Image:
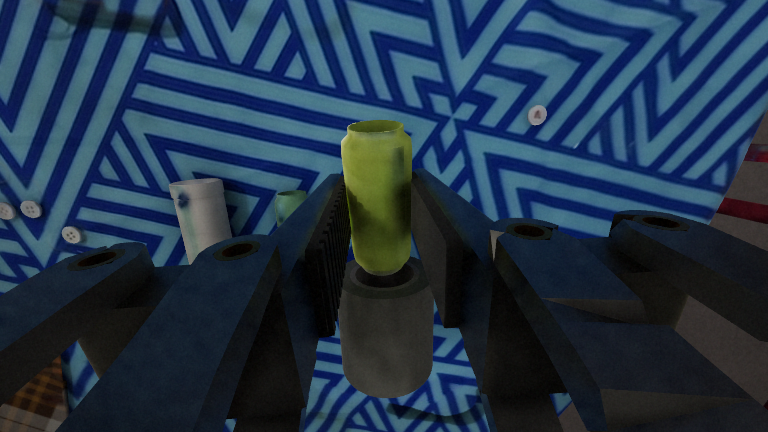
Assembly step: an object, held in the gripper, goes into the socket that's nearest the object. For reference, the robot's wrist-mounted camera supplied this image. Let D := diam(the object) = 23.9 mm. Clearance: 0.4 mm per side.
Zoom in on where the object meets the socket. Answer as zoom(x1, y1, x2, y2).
zoom(210, 110, 480, 380)
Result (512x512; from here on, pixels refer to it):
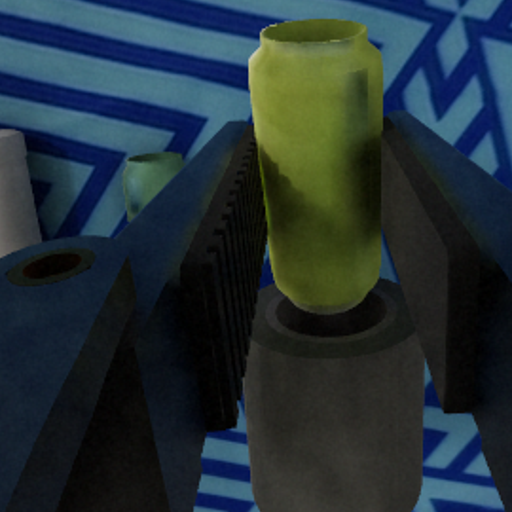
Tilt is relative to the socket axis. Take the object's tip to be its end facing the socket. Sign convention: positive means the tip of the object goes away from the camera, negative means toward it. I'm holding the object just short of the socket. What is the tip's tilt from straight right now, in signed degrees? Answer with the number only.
15
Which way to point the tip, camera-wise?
Toward the camera.
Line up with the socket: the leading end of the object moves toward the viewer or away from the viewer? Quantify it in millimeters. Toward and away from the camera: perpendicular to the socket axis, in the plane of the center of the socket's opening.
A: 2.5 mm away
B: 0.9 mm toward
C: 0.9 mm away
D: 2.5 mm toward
D
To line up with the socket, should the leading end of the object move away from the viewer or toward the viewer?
toward
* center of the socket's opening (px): [331, 308]
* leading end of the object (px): [327, 286]
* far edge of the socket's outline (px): [330, 284]
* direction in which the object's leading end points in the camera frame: [0.04, 0.86, 0.51]
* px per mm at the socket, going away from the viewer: 2.1
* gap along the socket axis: 4.3 mm
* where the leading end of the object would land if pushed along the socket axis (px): [327, 303]
